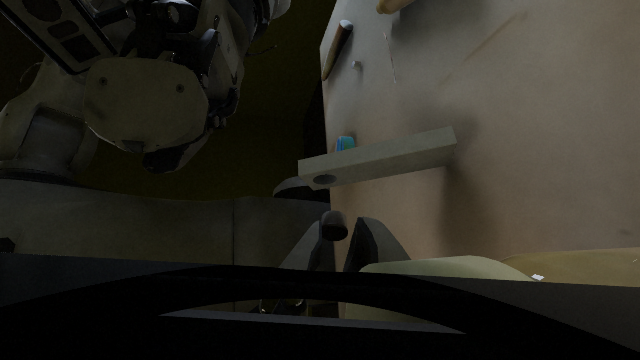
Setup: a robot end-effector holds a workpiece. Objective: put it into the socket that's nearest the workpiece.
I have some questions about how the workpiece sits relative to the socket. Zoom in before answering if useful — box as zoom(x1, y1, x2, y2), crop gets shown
zoom(280, 160, 380, 260)
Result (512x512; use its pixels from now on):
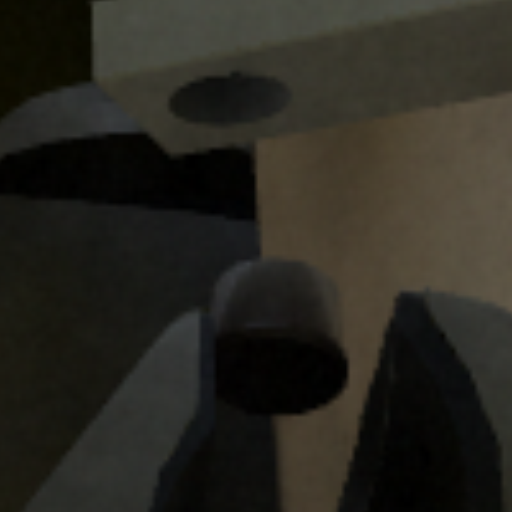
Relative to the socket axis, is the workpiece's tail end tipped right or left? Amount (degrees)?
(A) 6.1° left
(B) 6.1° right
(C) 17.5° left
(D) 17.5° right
A
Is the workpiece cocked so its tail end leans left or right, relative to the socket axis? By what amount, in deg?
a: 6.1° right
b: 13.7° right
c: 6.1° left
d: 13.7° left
c
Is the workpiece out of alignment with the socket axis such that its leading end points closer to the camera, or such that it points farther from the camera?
Farther
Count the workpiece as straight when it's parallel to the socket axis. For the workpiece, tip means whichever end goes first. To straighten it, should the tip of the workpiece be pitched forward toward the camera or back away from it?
The tip should be pitched forward toward the camera.
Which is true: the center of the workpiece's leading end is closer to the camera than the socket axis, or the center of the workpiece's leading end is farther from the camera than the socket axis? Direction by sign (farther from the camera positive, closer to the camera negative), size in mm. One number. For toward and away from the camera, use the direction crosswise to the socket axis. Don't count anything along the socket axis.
-4.4
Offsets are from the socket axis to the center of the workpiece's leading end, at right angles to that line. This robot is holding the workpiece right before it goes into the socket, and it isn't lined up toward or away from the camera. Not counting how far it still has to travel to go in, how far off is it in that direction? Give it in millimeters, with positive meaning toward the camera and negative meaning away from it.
+4.4 mm
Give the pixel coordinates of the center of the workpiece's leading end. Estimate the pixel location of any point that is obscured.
[276, 297]
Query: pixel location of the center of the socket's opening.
[229, 100]
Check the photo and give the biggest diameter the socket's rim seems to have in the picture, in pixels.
124 px
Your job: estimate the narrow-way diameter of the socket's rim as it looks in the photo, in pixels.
51 px
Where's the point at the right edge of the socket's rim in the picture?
[292, 95]
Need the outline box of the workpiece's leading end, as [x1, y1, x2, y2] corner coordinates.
[213, 257, 340, 335]
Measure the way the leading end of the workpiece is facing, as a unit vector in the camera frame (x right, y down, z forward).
[0.07, -0.70, 0.71]
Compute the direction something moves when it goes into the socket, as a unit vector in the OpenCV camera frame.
[-0.06, -0.91, 0.41]
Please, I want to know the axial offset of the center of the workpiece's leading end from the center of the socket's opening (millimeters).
27.6 mm
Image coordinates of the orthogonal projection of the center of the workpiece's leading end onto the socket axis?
[246, 310]
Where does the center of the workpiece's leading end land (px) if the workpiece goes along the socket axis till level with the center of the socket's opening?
[257, 84]
